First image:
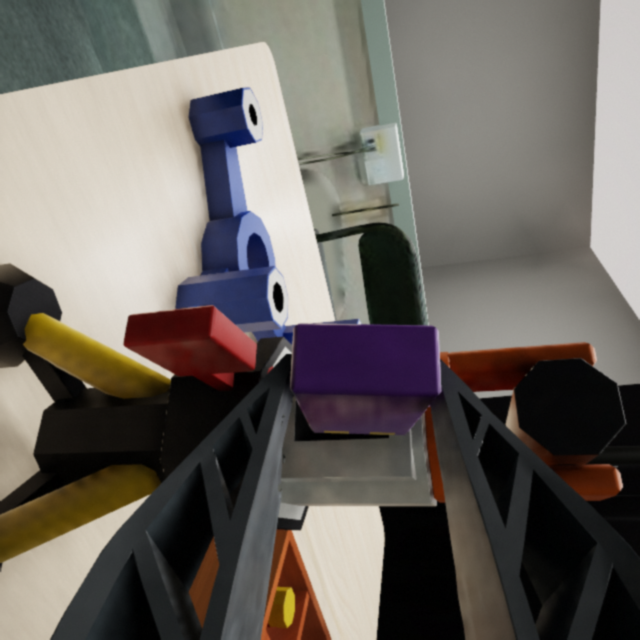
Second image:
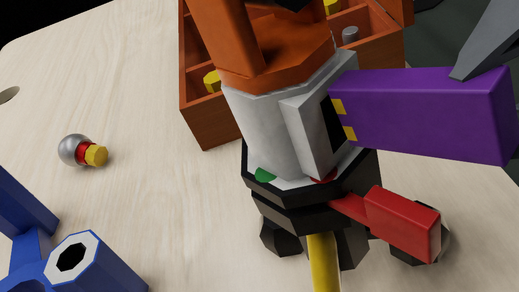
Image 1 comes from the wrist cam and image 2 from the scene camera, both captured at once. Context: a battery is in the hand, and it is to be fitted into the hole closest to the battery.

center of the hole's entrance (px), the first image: [340, 414]
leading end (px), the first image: [359, 410]
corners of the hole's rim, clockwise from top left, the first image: [295, 392], [387, 386], [389, 438], [293, 441]
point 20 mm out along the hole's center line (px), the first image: [319, 395]
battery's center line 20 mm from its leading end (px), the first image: [361, 394]
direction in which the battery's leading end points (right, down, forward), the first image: [0.05, 0.34, 0.94]
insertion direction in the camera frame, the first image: [0.28, 0.38, 0.88]
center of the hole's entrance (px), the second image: [338, 118]
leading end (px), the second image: [347, 108]
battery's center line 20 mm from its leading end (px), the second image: [400, 111]
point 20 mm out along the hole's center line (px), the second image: [388, 135]
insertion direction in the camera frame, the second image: [-0.68, -0.32, 0.66]
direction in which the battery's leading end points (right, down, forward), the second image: [-0.63, -0.12, 0.76]
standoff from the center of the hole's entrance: 5 mm
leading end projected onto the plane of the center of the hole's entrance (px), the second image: [335, 105]
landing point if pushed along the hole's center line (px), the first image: [363, 414]
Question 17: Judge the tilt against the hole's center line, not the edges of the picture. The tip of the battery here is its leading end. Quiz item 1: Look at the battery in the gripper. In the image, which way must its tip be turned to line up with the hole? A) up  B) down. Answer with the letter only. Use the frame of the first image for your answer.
B
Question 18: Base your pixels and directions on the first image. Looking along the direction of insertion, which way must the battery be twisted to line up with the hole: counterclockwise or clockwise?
counterclockwise
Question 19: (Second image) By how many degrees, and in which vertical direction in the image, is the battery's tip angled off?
11° down
